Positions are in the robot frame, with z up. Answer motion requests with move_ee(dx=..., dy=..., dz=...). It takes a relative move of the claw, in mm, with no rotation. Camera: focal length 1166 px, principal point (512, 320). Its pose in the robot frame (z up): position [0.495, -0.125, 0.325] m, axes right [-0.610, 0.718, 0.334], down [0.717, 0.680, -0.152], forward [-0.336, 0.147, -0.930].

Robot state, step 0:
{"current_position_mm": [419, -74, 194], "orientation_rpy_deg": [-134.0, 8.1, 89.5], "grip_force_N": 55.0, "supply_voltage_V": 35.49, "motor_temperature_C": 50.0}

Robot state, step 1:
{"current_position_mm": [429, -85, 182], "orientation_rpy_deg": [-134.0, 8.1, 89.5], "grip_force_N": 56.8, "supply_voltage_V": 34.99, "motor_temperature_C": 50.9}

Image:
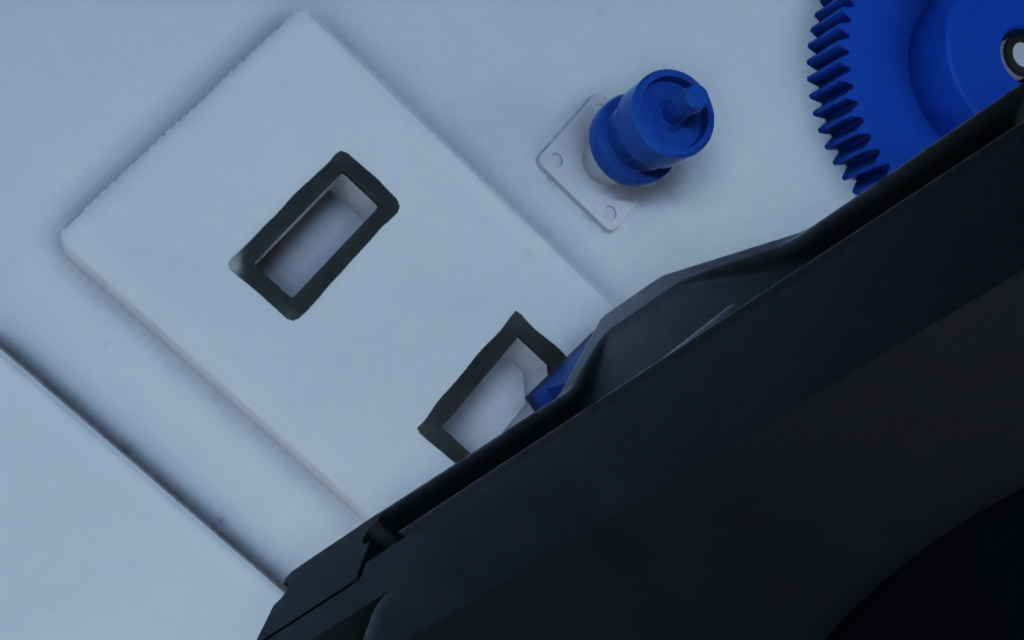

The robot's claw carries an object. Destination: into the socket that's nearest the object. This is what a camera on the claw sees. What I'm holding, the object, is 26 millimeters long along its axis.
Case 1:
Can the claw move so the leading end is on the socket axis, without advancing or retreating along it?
move_ee(dx=8, dy=-5, dz=0)
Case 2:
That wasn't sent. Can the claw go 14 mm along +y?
move_ee(dx=0, dy=14, dz=0)
